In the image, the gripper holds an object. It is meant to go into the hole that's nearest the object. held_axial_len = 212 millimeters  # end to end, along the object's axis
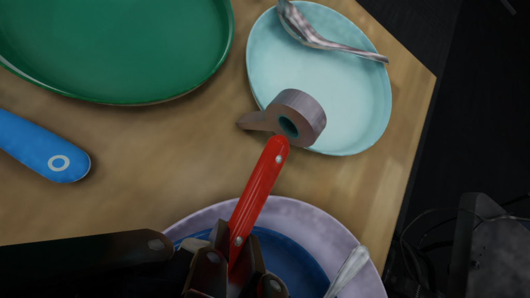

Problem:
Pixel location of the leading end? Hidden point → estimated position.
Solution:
[284, 136]
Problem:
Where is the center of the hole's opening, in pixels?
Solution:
[288, 127]
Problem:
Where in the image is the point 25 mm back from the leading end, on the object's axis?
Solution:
[266, 169]
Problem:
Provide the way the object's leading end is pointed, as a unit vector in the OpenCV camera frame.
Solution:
[0.45, -0.85, 0.28]
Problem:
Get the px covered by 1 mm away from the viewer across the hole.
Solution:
0.8
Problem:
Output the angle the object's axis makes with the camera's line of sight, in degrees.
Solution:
68
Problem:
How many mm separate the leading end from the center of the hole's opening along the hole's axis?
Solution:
7.9 mm
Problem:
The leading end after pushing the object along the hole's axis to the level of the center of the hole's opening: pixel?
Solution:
[290, 128]
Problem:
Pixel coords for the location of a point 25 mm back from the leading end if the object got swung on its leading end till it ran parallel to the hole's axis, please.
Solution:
[261, 164]
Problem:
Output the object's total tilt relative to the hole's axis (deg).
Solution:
12
